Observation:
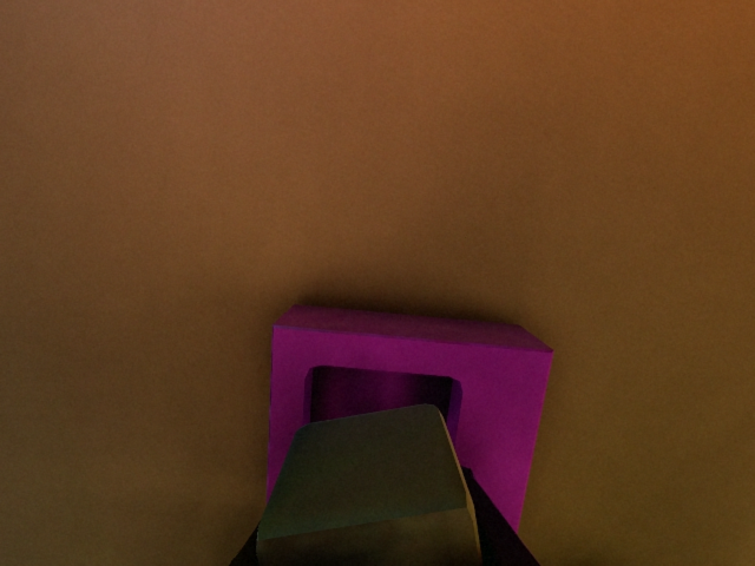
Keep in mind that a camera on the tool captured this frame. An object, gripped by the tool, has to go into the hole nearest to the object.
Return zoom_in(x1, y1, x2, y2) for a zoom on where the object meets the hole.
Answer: zoom_in(240, 266, 540, 566)
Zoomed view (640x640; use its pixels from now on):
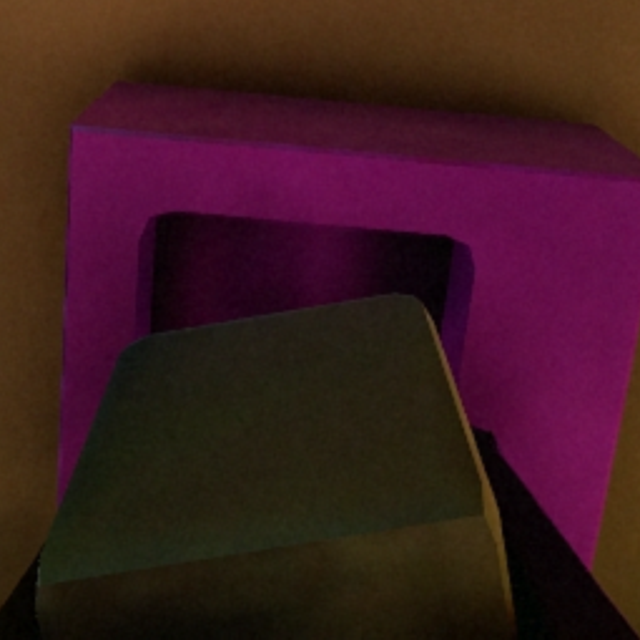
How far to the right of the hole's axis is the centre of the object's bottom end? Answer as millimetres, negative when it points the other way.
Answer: 0.3
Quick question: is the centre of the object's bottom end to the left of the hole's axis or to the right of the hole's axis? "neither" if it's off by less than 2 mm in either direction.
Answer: neither
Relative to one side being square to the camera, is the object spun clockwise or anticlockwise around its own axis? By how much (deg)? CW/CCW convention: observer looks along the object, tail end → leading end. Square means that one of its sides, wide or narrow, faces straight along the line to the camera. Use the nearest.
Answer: 10 degrees anticlockwise
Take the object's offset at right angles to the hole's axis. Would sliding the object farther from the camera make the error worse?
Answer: Yes
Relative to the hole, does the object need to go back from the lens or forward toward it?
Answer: Forward toward the lens, 6.6 mm.
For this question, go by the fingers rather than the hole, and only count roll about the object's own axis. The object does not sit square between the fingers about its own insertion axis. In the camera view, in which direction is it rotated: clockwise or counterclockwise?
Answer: Counterclockwise
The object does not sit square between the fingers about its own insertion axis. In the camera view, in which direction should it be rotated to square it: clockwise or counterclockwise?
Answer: Clockwise
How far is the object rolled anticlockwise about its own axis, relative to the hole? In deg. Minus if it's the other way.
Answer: 16
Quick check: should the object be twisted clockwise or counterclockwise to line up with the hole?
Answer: clockwise
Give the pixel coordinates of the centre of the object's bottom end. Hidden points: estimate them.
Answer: (297, 437)
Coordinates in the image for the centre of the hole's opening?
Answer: (295, 375)
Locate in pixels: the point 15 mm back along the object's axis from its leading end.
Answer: (297, 537)
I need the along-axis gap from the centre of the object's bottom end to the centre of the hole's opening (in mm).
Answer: 3.5
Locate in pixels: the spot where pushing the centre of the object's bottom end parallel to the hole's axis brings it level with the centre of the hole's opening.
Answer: (297, 418)
